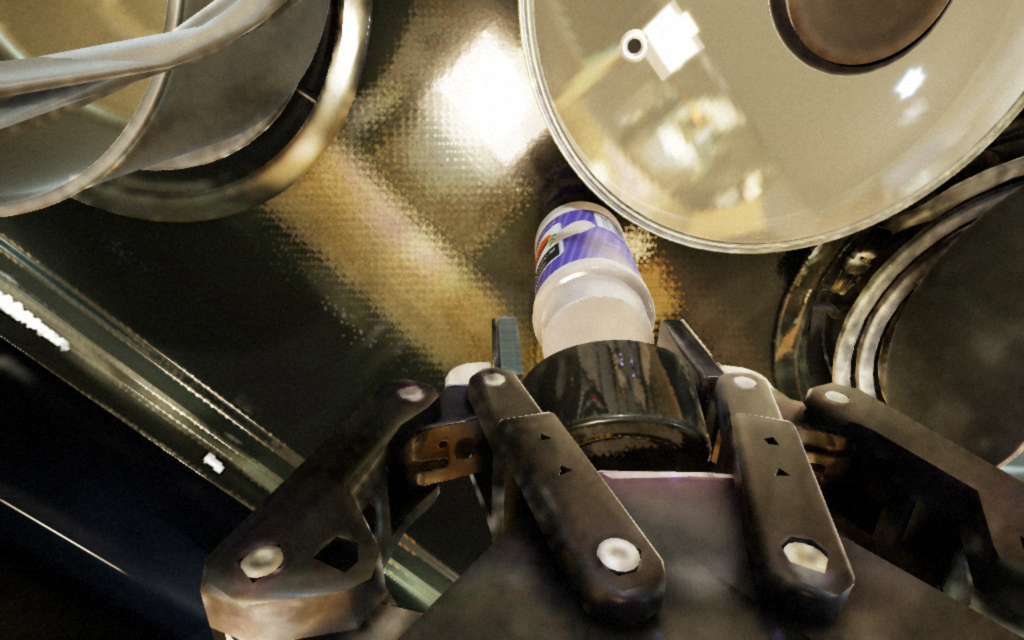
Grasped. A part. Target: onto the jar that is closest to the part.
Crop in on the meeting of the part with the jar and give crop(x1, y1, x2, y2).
crop(360, 150, 740, 530)
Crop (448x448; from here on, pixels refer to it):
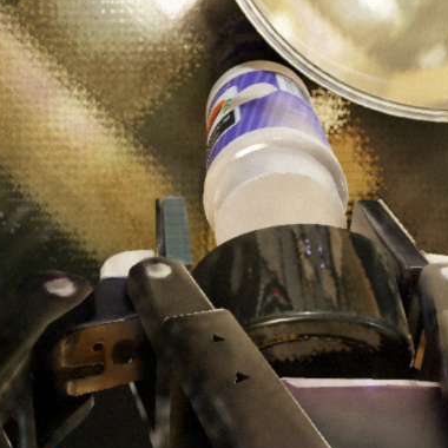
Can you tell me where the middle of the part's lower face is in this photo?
[289, 285]
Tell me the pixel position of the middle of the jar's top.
[280, 232]
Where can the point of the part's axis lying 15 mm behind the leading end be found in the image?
[297, 347]
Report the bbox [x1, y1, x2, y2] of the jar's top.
[214, 172, 346, 286]
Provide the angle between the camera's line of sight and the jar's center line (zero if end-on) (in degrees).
31°
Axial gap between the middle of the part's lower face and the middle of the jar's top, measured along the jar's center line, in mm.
44.1 mm
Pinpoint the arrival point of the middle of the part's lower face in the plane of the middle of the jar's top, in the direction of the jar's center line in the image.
[273, 194]
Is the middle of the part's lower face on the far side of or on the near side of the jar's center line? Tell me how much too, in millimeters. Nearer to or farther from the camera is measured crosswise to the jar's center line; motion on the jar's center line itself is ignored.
near side, 12.6 mm
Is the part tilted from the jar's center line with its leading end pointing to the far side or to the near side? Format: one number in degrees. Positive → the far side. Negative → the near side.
-22
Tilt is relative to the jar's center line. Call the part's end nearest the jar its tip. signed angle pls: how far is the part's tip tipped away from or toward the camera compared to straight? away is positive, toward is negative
-22°
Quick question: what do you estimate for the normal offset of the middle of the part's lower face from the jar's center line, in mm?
12.6 mm
